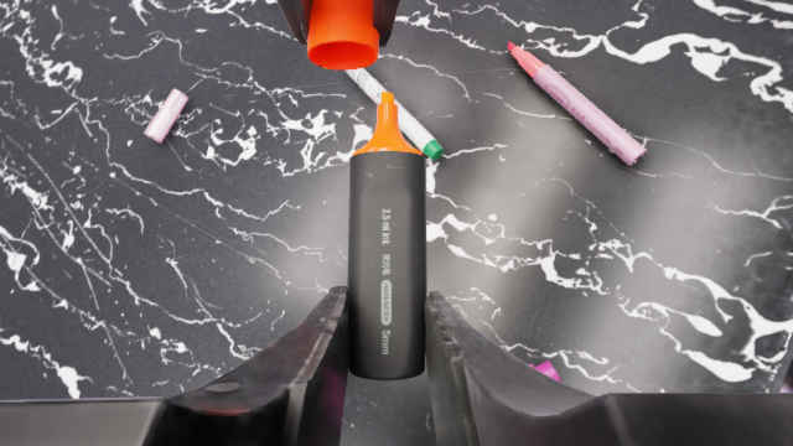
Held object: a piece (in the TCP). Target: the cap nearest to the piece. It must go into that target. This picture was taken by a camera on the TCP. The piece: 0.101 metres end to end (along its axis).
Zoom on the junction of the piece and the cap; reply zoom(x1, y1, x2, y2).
zoom(230, 0, 510, 280)
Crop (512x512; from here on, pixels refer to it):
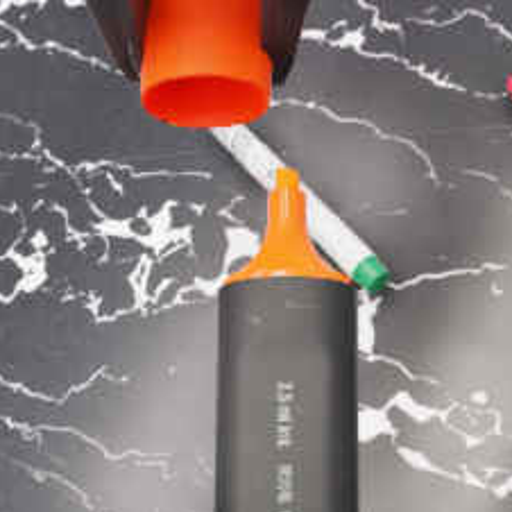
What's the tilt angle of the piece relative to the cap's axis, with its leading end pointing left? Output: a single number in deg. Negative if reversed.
0.6
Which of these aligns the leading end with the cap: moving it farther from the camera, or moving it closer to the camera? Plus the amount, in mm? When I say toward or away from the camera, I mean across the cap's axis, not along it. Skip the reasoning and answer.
Closer, 0.5 mm
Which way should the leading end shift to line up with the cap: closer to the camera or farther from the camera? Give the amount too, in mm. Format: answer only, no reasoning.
Closer, 0.5 mm
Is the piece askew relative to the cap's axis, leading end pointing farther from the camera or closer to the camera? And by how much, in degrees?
Closer, 4.4°
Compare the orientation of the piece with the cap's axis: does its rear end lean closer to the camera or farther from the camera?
Farther
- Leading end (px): (287, 167)
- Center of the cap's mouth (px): (205, 102)
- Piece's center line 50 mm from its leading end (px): (286, 405)
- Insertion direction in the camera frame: [0.00, -0.95, 0.31]
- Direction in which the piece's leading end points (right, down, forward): [0.00, -0.97, 0.23]
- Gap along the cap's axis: 14.1 mm
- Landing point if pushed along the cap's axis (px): (287, 109)
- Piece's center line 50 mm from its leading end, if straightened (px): (284, 400)
